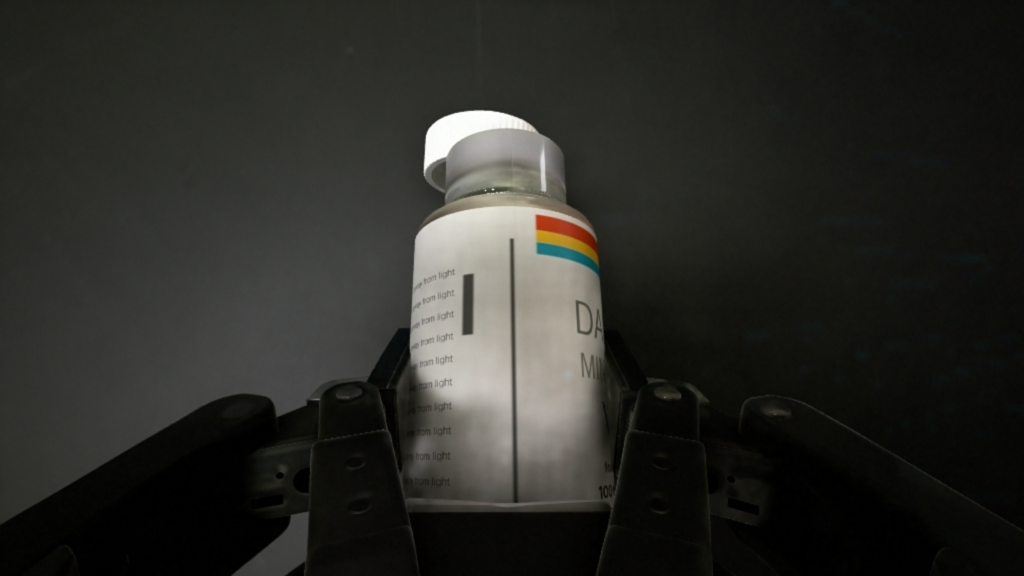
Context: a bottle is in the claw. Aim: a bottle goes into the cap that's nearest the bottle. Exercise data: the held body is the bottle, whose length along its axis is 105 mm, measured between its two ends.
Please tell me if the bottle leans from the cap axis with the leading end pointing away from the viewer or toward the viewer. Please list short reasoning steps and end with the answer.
Leading end at [505, 164]
50 mm back along its center line: [507, 328]
If it were straight, that would be at [501, 332]
The difference has a component of 2.7 px toward the viewer
At about 0.46 px/mm, that's 2.7 / 0.46 = 5.9 mm
Its back end leans asin(5.9 / 50) = 7° that way, so its leading end points away from the viewer
Answer: away

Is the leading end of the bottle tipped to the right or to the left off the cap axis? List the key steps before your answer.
Leading end at [505, 164]
50 mm back along its center line: [507, 328]
If it were straight, that would be at [501, 332]
The difference has a component of 5.3 px to the right
At about 3.69 px/mm, that's 5.3 / 3.69 = 1.4 mm
Its back end leans asin(1.4 / 50) = 2° that way, so its leading end points to the left
Answer: left

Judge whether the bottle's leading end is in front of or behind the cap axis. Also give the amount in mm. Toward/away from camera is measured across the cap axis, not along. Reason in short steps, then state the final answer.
Leading end at [505, 164], cap at [483, 179]
Gap along the axis ≈ 4.2 mm
Pushed straight in, it lands at [505, 150]
Its miss has a component of 29.3 px toward the viewer
Scale that way ≈ 1.37 px/mm
Offset = 29.3 / 1.37 = 21.4 mm
Answer: 21.4 mm in front

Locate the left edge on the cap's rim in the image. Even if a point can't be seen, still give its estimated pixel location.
[431, 177]

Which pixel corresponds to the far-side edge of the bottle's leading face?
[503, 192]

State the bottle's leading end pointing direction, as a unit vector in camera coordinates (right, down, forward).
[-0.01, -0.95, 0.31]

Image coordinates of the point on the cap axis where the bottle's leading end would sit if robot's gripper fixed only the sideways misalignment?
[482, 191]
